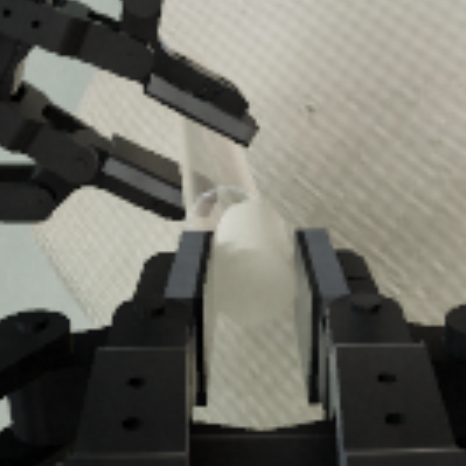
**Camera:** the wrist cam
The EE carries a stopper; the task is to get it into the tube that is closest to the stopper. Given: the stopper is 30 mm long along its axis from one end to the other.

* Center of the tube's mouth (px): [227, 224]
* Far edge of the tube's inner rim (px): [235, 254]
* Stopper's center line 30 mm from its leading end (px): [253, 288]
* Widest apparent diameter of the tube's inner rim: 70 px
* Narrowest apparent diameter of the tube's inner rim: 63 px
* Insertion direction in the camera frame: [-0.08, -0.26, 0.96]
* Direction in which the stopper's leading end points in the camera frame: [0.02, -0.27, 0.96]
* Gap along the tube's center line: 6.2 mm
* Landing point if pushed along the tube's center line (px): [248, 220]
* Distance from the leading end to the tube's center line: 5.4 mm
